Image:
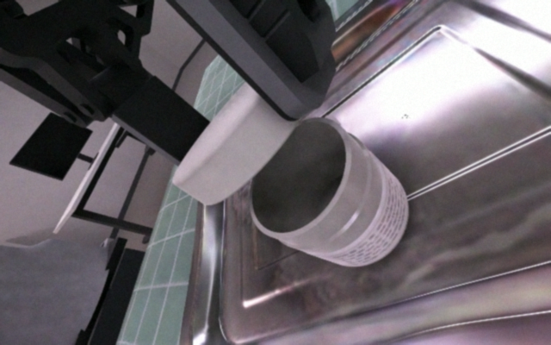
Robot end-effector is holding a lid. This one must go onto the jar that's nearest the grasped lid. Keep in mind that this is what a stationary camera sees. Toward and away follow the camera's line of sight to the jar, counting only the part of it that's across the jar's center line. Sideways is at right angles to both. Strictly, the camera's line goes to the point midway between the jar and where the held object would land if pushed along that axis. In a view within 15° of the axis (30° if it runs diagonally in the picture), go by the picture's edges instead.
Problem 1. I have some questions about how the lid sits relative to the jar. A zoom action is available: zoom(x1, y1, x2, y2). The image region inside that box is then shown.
zoom(130, 10, 450, 330)
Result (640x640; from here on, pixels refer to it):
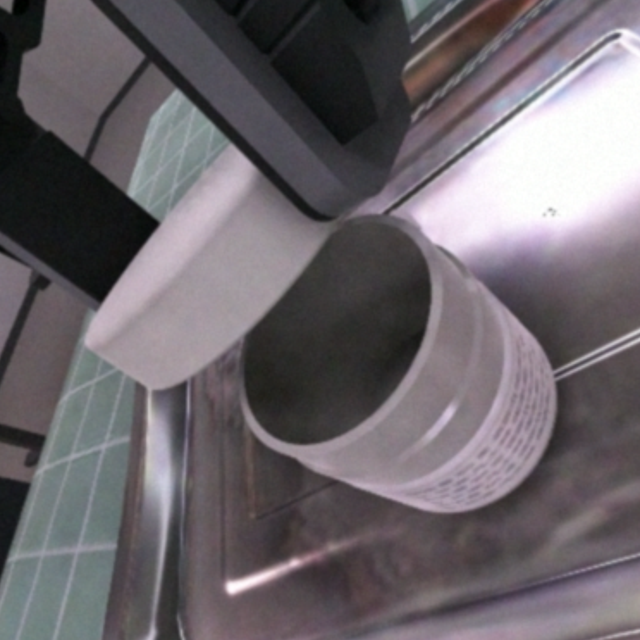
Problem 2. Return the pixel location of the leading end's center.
(245, 254)
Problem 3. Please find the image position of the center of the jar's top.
(323, 325)
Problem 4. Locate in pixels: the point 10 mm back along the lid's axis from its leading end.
(198, 213)
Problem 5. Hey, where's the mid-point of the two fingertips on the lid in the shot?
(225, 235)
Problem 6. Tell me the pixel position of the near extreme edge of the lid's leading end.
(299, 277)
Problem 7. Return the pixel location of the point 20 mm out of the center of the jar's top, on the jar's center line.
(238, 271)
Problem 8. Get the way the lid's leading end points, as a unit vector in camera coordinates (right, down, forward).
[0.70, 0.59, 0.40]
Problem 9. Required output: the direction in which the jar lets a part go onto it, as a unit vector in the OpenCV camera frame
[0.69, 0.41, 0.59]
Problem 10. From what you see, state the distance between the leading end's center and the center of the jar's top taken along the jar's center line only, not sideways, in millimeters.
17
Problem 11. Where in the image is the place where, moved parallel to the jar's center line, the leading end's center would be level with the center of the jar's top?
(312, 299)
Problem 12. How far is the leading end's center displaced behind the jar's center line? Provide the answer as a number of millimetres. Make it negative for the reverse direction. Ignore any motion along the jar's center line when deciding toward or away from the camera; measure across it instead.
7
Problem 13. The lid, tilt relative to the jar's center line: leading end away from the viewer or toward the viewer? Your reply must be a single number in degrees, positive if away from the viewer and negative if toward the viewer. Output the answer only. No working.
-13
